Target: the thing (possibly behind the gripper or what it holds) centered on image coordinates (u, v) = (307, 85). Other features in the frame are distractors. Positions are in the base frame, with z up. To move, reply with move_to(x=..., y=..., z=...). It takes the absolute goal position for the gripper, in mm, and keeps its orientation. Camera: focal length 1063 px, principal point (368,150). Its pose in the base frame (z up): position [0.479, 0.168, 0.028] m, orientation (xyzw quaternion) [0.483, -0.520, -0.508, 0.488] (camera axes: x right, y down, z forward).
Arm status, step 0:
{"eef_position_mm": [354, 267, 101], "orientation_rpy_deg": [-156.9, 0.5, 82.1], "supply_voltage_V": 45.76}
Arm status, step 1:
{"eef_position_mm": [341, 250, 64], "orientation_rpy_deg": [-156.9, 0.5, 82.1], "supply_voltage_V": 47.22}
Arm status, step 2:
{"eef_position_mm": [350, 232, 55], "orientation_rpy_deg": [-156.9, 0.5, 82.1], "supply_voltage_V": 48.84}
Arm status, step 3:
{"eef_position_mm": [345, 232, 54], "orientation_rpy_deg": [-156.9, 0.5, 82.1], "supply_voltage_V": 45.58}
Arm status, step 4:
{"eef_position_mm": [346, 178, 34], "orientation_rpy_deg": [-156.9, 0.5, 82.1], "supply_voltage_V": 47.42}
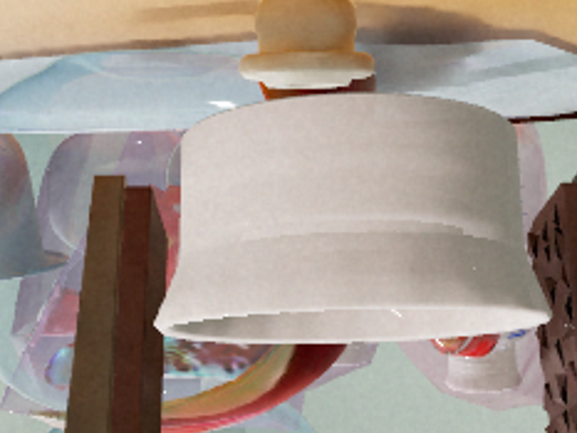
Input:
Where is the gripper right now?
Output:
[346, 178, 34]
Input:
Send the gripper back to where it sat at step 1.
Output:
move_to(x=341, y=250, z=64)
